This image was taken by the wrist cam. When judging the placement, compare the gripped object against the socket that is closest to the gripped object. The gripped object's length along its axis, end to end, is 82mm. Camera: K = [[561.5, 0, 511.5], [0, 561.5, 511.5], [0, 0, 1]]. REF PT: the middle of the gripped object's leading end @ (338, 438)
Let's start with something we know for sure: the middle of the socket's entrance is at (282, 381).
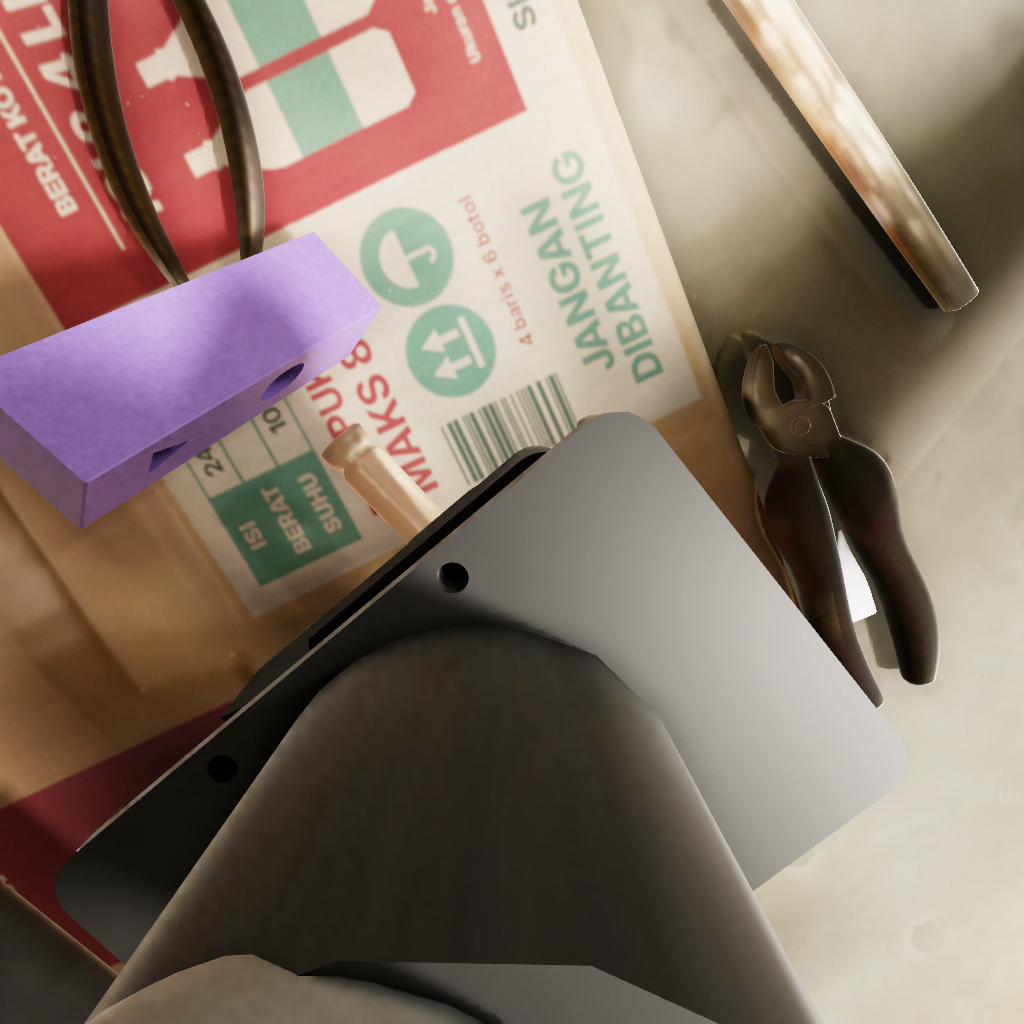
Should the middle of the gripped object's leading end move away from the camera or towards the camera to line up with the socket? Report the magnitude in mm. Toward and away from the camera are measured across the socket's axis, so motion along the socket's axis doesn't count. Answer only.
3 mm towards

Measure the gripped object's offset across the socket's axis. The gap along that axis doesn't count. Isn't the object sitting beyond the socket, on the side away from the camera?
Yes

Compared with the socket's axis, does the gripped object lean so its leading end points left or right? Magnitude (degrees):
0°

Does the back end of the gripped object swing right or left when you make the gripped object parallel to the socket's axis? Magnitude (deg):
0°
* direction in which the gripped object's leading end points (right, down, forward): [-0.67, -0.72, -0.20]
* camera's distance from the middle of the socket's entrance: 17.6 cm
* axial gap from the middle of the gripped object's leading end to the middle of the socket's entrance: 21 mm
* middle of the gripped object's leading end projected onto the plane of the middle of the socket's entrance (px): (284, 383)
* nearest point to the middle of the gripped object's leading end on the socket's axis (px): (338, 437)
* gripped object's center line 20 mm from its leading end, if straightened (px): (386, 487)
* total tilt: 0°
